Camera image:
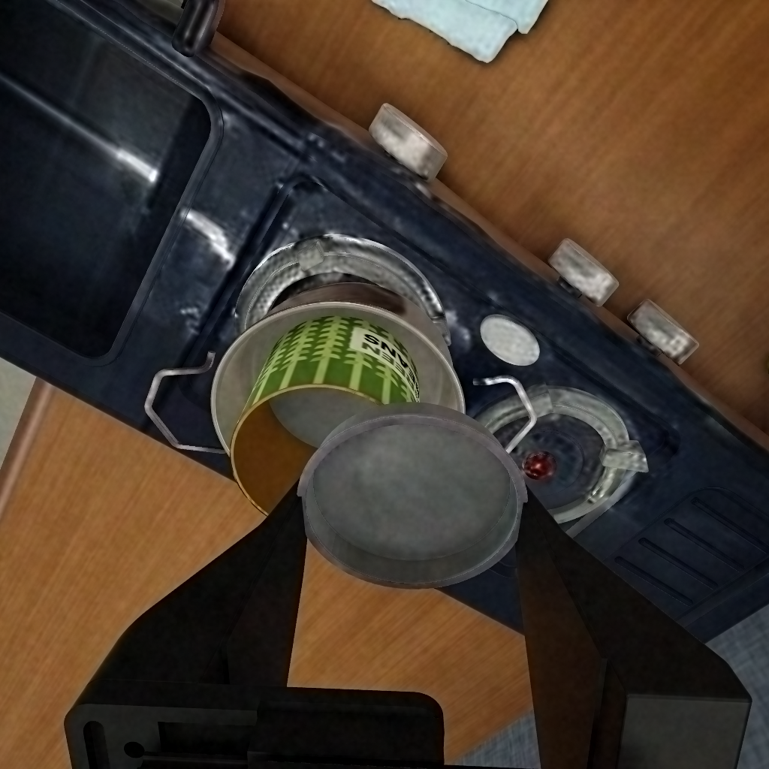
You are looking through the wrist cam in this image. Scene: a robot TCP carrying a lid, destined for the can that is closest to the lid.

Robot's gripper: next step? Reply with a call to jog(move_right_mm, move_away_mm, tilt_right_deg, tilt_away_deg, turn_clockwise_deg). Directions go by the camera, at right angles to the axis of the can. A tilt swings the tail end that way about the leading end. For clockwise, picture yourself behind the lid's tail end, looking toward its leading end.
jog(-27.1, 11.6, -1, -1, 0)
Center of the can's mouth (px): (325, 466)
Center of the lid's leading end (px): (410, 485)
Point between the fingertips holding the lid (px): (415, 498)
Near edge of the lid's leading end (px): (426, 401)
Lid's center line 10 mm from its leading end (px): (410, 509)
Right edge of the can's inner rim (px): (416, 477)
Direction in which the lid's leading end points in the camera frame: [0.04, -0.51, 0.86]
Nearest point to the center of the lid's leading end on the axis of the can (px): (316, 503)
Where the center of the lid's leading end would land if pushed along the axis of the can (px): (411, 448)
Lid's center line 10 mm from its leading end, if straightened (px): (410, 509)
